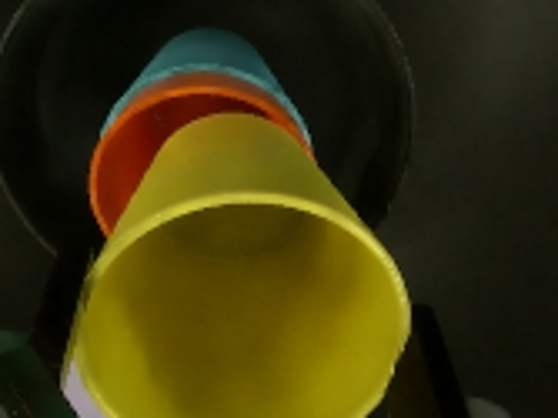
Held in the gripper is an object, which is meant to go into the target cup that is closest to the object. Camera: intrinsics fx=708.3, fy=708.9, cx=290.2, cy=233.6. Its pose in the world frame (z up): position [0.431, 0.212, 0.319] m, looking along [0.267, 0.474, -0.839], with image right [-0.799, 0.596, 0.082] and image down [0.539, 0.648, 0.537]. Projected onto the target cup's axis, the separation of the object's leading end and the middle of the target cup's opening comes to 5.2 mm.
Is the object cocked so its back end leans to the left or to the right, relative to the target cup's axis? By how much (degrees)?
1 deg right
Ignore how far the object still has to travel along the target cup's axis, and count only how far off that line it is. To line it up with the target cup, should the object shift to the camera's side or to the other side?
the other side
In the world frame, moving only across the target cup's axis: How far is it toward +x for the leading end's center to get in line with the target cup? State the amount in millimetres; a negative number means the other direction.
+10.1
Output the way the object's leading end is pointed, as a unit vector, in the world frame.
[0.06, 0.03, -1.00]
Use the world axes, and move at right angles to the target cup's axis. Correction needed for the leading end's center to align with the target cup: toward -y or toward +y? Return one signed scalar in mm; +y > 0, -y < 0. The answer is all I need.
-1.7
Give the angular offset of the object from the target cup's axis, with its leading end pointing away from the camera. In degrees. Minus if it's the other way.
+3
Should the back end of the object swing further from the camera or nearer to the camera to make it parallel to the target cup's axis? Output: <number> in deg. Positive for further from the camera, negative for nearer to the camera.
+3
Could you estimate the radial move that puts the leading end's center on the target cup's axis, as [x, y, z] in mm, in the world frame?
[10.1, -1.7, 0.0]
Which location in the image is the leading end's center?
(232,189)
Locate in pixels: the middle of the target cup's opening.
(205,195)
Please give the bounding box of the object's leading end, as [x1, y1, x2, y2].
[148, 111, 313, 260]
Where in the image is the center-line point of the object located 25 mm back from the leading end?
(235,225)
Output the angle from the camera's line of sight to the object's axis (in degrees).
26
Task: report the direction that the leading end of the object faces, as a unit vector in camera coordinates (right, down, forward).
[-0.11, -0.48, 0.87]
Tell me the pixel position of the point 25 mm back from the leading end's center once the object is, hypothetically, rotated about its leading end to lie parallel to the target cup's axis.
(233,229)
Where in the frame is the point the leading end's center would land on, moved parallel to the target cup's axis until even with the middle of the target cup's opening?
(232,182)
